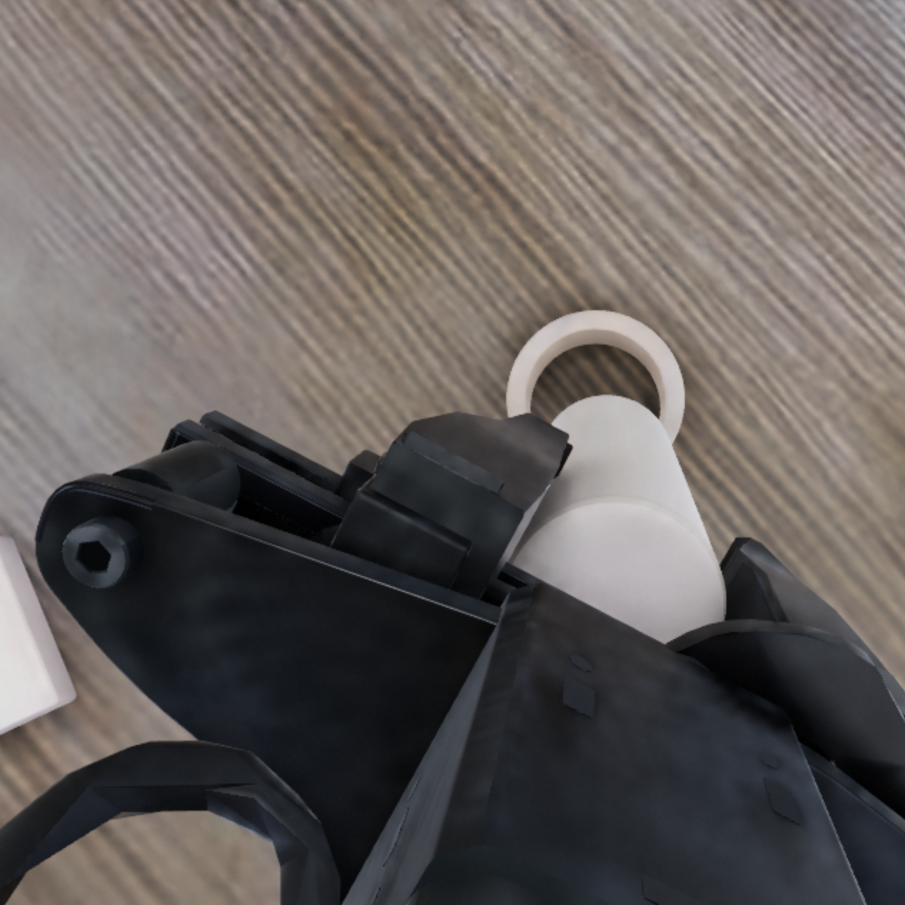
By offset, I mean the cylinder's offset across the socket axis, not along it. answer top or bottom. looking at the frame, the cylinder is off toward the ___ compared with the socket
bottom
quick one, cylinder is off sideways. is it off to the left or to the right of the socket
to the right
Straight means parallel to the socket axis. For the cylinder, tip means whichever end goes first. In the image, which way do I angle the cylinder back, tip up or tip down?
Tip down
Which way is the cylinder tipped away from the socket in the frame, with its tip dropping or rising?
rising
